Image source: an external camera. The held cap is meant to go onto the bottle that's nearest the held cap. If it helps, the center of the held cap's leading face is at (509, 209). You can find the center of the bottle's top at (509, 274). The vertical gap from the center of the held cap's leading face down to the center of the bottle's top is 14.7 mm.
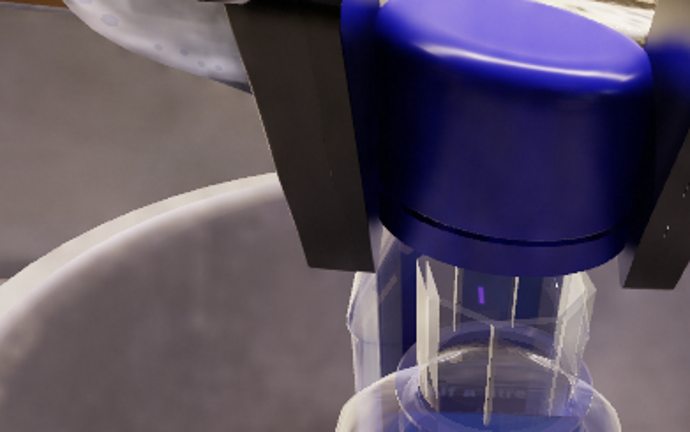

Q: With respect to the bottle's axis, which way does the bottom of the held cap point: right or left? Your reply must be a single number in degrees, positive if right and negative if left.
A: +0.6
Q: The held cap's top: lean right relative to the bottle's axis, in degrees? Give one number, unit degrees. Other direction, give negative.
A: -0.6
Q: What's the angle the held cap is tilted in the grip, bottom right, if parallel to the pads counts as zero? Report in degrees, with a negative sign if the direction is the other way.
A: -0.3
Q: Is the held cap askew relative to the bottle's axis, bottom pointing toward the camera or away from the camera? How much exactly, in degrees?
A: Toward, 0.9 degrees
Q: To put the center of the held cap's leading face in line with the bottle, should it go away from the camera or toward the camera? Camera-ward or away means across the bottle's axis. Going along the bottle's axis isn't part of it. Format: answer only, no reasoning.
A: Away
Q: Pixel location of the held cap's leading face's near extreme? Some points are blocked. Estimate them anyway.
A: (502, 275)
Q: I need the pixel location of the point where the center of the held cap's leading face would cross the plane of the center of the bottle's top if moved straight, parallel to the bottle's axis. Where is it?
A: (500, 301)
